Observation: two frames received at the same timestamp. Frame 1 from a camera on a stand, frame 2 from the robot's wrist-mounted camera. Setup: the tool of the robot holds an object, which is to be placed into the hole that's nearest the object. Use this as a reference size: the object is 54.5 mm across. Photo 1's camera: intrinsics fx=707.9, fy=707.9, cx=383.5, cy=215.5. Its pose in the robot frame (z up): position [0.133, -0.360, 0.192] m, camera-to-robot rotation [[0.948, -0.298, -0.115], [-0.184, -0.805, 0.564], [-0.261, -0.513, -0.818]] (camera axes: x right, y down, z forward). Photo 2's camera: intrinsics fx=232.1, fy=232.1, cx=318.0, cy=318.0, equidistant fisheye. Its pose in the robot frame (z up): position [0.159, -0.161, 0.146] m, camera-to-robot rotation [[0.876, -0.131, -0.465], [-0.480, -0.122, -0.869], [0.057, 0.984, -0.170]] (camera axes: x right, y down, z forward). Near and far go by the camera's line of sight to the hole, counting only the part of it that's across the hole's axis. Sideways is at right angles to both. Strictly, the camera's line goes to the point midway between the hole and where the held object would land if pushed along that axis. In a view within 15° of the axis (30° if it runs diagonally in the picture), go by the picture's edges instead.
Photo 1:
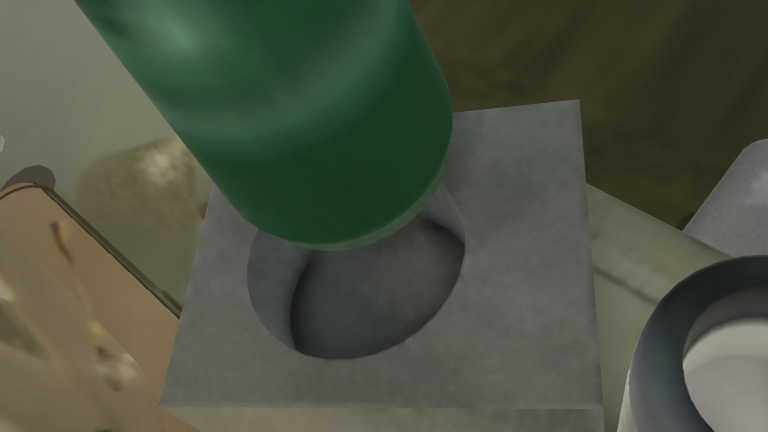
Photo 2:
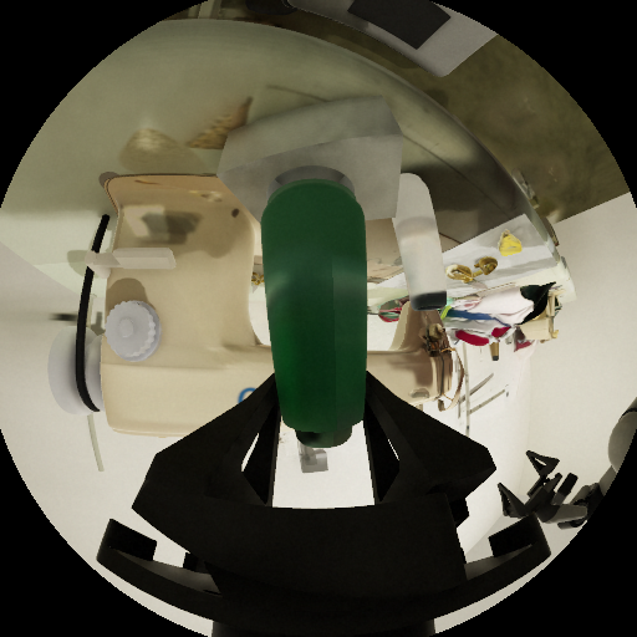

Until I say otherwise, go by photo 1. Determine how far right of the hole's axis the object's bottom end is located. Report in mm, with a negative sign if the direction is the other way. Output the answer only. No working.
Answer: 10.3
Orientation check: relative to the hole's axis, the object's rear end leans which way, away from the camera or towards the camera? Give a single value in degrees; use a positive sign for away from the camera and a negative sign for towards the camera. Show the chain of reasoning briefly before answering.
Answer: If it were straight, the object would be seen about 41° from end-on
It's seen about 38° from end-on
Its rear end leans 41 - 38 = 3° towards the camera, so its leading end points away from the camera
Answer: -3
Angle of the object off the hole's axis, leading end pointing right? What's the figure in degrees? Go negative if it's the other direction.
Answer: 3
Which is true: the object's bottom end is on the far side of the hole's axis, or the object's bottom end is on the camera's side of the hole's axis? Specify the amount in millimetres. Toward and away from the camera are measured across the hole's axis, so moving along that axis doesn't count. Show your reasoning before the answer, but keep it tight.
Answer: Photo 1: leading end at [347, 156], hole at [352, 250]
Photo 2: leading end at [311, 206], hole at [310, 196]
Let g be the gap along the axis, d the offset away from photo 1's camera, and s the offset to the right in photo 1
s ≈ 10.3 mm
In photo 1 it looks 19.2 mm out along the axis: 0.56 g + 0.83 d - 0.04 s = 19.2
In photo 2 it looks 5.6 mm out along the axis: 0.77 g - 0.47 d - 0.44 s = 5.6
Solving: g = 19.5 mm, d = 10.4 mm
Answer: far side, 10.4 mm
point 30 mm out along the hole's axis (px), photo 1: [310, 184]
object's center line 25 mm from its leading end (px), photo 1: [308, 92]
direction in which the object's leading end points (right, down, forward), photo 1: [0.28, 0.46, 0.84]
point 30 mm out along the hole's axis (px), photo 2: [313, 235]
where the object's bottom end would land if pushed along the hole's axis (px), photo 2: [310, 181]
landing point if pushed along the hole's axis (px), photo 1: [371, 201]
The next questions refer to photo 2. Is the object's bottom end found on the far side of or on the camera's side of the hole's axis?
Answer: camera's side
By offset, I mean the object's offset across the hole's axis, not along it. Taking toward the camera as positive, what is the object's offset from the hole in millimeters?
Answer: 14.7 mm
